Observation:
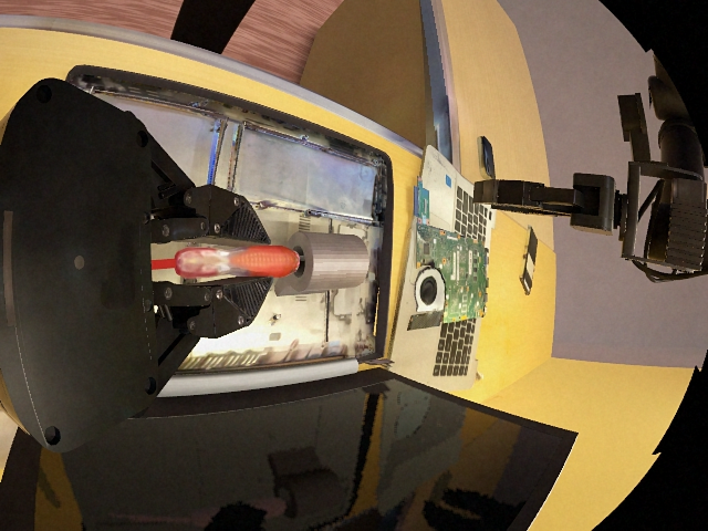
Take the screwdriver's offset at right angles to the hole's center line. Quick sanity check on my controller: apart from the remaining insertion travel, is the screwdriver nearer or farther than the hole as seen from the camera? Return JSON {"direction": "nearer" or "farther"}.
{"direction": "nearer"}
